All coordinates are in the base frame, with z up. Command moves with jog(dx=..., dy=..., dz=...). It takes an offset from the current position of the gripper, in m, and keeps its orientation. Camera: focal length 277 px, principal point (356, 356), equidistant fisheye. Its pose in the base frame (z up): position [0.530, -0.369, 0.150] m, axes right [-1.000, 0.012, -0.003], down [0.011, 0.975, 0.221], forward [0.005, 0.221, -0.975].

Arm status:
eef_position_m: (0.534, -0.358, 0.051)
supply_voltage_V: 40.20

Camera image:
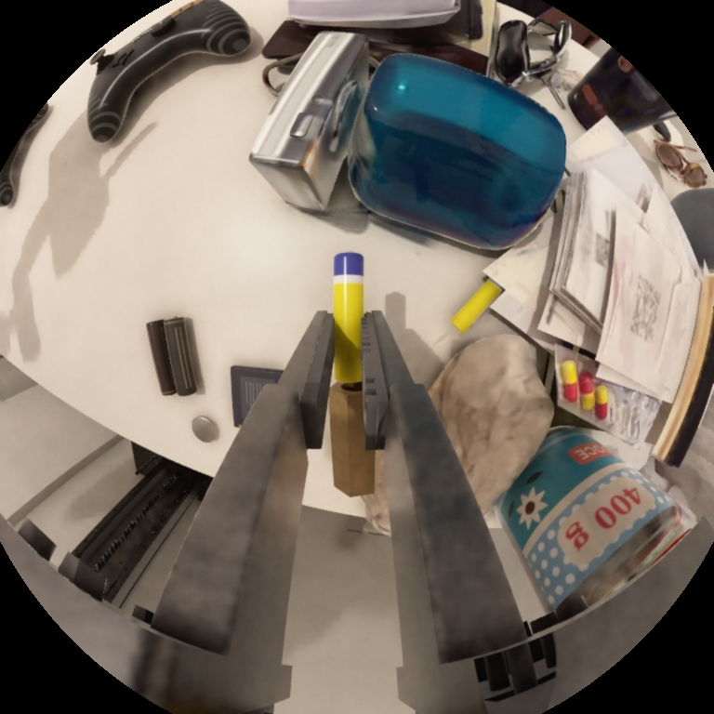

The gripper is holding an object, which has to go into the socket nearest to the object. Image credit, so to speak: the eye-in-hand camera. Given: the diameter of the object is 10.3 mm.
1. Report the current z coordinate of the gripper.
0.051 m
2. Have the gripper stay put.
jog(dx=0.000, dy=0.000, dz=0.000)
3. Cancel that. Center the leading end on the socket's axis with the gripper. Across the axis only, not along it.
jog(dx=-0.002, dy=0.000, dz=-0.004)
